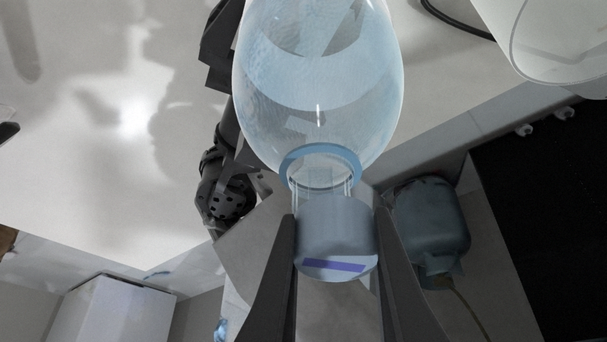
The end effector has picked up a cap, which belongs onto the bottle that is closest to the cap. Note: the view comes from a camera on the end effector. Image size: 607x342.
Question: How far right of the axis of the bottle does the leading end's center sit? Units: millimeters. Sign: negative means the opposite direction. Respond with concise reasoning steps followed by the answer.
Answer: Leading end at [333, 220], bottle at [321, 214]
Gap along the axis ≈ 2.0 mm
Pushed straight on, it lands at [333, 215]
Its miss has a component of 11.6 px right
Scale that way ≈ 2.77 px/mm
Offset = 11.6 / 2.77 = 4.2 mm
Answer: 4.2

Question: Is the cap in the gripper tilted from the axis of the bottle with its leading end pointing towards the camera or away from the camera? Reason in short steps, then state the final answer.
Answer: If it were straight, the cap would be seen about 59° from end-on
It's seen about 55° from end-on
Its tail end leans 59 - 55 = 4° towards the camera, so its leading end points away from the camera
Answer: Away

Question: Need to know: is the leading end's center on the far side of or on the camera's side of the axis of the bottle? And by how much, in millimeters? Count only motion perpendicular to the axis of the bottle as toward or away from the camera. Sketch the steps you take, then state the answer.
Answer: Leading end at [333, 220], bottle at [321, 214]
Gap along the axis ≈ 2.0 mm
Pushed straight on, it lands at [333, 215]
Its miss has a component of 1.0 px away from the camera
Scale that way ≈ 1.46 px/mm
Offset = 1.0 / 1.46 = 0.7 mm
Answer: Far side, 0.7 mm

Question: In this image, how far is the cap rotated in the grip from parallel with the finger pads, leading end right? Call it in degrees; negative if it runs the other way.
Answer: 0

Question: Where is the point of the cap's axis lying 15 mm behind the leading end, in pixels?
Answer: [335, 257]

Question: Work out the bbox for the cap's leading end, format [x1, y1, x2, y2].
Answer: [294, 194, 374, 241]

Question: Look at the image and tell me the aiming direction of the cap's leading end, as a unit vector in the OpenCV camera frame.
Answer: [0.03, -0.73, 0.68]

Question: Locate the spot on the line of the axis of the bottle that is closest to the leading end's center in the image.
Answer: [322, 219]
